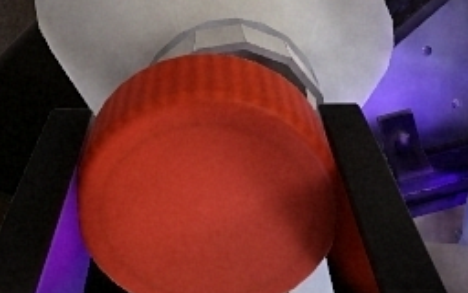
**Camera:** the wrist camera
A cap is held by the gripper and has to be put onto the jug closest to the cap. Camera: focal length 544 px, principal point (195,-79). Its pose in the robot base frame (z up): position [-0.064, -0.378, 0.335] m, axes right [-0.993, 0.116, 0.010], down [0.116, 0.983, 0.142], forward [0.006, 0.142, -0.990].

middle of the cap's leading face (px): (206,155)
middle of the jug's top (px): (234,133)
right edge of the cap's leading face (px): (325,145)
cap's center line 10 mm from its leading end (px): (207,200)
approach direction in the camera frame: [-0.01, -0.14, 0.99]
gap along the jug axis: 5.8 mm
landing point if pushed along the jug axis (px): (205,136)
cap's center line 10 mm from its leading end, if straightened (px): (209,192)
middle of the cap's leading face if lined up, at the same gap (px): (237,152)

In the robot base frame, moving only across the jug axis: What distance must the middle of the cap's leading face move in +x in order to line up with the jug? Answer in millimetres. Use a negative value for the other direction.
-5.2

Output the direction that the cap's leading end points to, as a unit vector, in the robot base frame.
[-0.04, -0.13, -0.99]

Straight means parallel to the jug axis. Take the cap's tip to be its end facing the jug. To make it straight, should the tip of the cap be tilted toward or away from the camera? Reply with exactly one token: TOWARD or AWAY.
AWAY

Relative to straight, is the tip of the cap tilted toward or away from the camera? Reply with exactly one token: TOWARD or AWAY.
TOWARD

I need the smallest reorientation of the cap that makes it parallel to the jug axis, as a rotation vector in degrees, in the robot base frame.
[7, -2, 0]

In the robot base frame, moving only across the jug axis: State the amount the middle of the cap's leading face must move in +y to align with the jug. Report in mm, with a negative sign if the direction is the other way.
0.1

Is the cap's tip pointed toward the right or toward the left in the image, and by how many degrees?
Toward the right, 2°

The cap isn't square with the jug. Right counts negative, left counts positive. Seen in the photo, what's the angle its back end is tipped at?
2°
